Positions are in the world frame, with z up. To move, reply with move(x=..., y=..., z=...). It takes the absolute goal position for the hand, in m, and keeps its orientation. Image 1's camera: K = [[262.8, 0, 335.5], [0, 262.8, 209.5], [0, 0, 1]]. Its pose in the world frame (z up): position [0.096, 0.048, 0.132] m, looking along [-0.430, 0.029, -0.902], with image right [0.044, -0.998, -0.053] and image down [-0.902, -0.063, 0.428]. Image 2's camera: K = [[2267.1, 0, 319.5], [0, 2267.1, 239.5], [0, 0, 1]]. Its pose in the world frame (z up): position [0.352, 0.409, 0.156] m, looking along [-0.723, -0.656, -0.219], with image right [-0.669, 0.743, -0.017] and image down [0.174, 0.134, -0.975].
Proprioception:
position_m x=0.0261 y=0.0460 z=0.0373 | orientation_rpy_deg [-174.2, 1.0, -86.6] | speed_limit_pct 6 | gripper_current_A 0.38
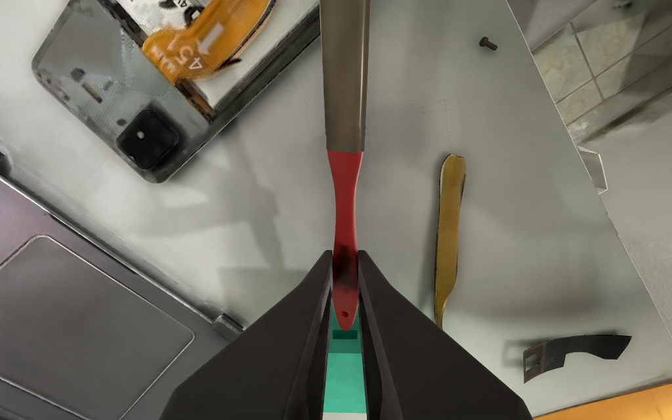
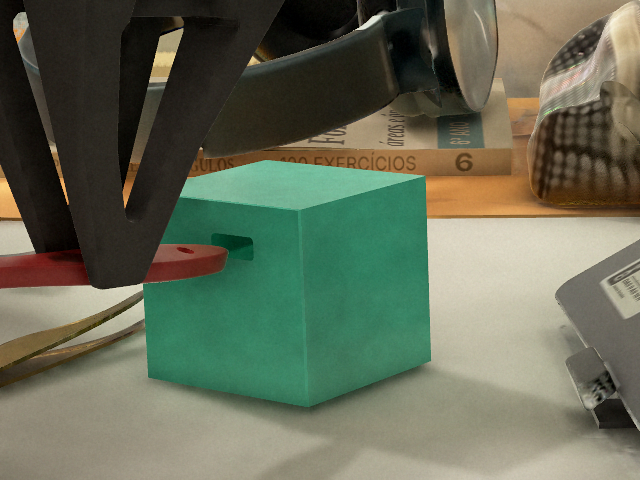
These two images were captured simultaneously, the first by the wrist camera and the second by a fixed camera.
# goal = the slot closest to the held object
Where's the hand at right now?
x=0.0261 y=0.0460 z=0.0373
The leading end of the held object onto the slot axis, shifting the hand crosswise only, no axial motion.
move(x=0.0261, y=0.0464, z=0.0395)
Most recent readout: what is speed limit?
6%
